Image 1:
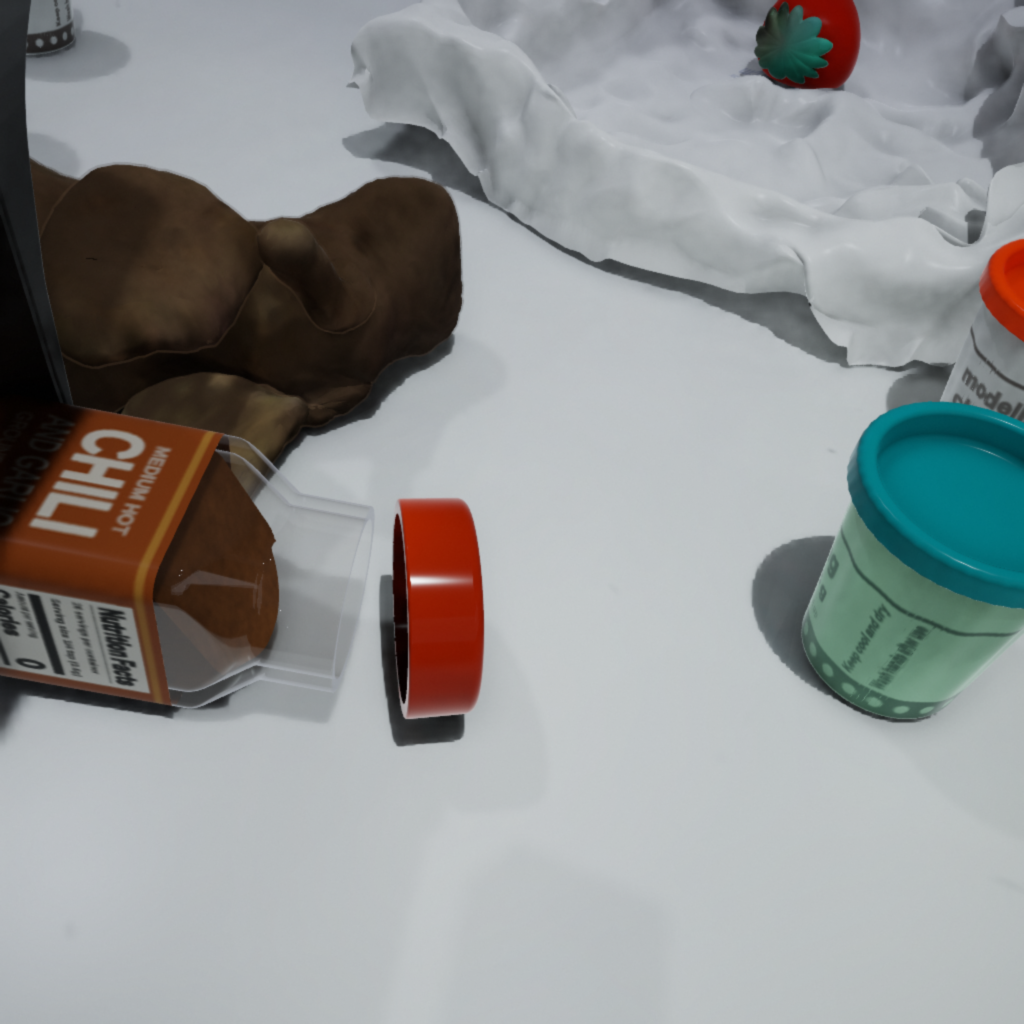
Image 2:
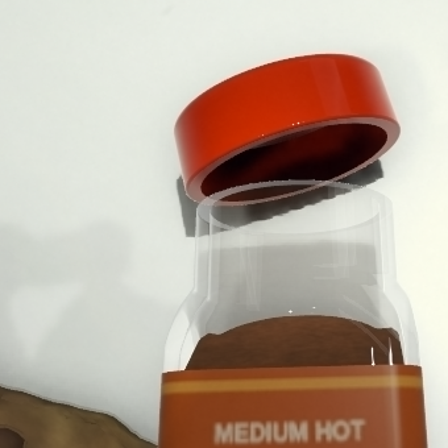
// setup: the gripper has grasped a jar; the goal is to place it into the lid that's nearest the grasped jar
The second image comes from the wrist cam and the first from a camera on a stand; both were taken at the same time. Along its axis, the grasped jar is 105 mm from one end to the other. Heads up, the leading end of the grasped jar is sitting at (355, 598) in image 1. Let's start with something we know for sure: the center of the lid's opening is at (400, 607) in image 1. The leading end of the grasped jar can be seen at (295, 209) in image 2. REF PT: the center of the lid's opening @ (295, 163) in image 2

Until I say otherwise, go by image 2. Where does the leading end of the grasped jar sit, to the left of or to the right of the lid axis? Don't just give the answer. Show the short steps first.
Leading end at (295, 209), lid at (295, 163)
Gap along the axis ≈ 8.9 mm
Pushed straight in, it lands at (282, 166)
Its miss has a component of 12.4 px to the left
Scale that way ≈ 5.06 px/mm
Offset = 12.4 / 5.06 = 2.5 mm
Answer: left

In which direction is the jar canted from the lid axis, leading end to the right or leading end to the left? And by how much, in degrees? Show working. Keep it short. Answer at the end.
Leading end at (295, 209)
30 mm back along its center line: (297, 375)
If it were straight, that would be at (340, 369)
The difference has a component of 42.7 px to the left
At about 5.62 px/mm, that's 42.7 / 5.62 = 7.6 mm
Its tail end leans asin(7.6 / 30) = 15° that way, so its leading end points to the right
Answer: 15° right

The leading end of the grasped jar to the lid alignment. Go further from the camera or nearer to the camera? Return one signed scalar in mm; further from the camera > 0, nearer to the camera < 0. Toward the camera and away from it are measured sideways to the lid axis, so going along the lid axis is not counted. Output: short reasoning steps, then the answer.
Image 2: leading end at (295, 209), lid at (295, 163)
Image 1: leading end at (355, 598), lid at (400, 607)
Let g be the gap along the axis, d the offset away from image 2's camera, and s the offset to the right in image 2
s ≈ -2.5 mm
In image 2 it looks 8.4 mm out along the axis: 0.96 g + 0.28 d = 8.4
In image 1 it looks -2.2 mm across the axis (down is positive): 0.6 d + 0.8 s = -2.2
Solving: g = 8.8 mm, d = -0.3 mm
Answer: 0.3

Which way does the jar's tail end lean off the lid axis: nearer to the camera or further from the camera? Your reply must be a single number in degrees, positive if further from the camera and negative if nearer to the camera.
-3
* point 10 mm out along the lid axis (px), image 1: (350, 610)
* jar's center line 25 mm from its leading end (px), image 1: (231, 576)
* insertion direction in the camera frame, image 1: [0.98, -0.03, 0.18]
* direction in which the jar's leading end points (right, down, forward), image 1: [0.98, 0.18, 0.04]
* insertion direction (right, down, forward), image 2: [-0.27, -0.87, 0.42]
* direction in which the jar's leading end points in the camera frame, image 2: [-0.02, -0.89, 0.46]
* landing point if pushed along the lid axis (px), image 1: (400, 596)
